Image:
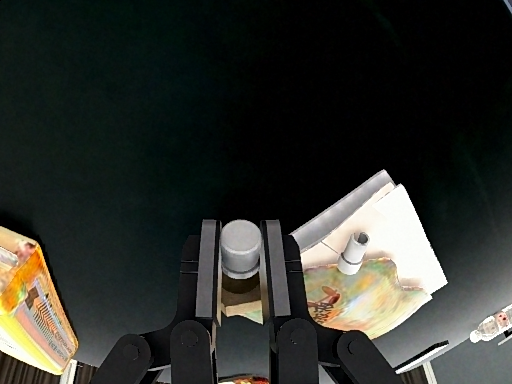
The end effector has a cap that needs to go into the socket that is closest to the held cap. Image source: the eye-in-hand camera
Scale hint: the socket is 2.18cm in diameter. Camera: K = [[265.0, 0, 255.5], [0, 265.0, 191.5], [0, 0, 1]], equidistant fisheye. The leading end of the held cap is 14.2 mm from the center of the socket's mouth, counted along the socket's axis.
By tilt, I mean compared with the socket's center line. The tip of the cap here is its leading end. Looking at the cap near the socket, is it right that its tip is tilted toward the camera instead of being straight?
Yes
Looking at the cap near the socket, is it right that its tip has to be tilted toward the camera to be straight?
No
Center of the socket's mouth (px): [238, 271]
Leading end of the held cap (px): [239, 259]
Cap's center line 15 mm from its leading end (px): [240, 241]
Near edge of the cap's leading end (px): [238, 279]
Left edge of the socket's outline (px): [214, 269]
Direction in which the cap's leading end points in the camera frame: [-0.07, 0.67, 0.74]
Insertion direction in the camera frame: [-0.08, 0.59, 0.80]
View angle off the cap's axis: 27°
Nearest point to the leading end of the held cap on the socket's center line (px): [239, 260]
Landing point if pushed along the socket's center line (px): [239, 270]
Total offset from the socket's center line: 0.5 mm
